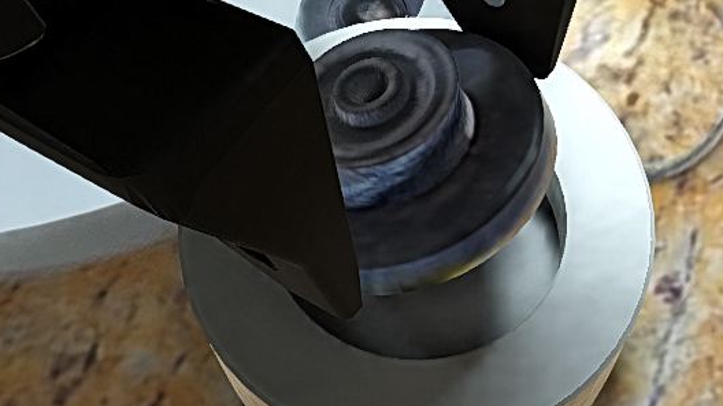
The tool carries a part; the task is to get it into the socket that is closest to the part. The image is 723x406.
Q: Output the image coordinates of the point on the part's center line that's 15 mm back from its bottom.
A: (375, 103)
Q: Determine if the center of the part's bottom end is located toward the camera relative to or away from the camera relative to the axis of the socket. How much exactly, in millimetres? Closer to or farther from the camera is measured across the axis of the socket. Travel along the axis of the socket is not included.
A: Away, 4.1 mm
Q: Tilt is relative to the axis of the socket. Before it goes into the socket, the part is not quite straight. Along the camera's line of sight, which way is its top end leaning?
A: Away from the camera
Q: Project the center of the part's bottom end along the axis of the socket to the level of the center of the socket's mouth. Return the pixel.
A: (406, 196)
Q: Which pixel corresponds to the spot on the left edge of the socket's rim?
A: (268, 221)
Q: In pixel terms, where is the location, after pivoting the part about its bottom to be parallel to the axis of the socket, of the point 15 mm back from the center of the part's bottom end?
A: (403, 119)
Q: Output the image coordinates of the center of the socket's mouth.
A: (418, 217)
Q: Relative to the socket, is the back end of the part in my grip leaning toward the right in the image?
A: No
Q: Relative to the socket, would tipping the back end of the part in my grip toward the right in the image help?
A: Yes
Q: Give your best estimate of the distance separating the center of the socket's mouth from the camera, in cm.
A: 19.8 cm
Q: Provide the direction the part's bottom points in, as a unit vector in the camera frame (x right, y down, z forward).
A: [0.25, 0.53, 0.81]
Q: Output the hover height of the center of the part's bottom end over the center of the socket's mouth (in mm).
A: 11.7 mm
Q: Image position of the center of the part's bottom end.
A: (405, 165)
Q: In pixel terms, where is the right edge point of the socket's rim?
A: (566, 214)
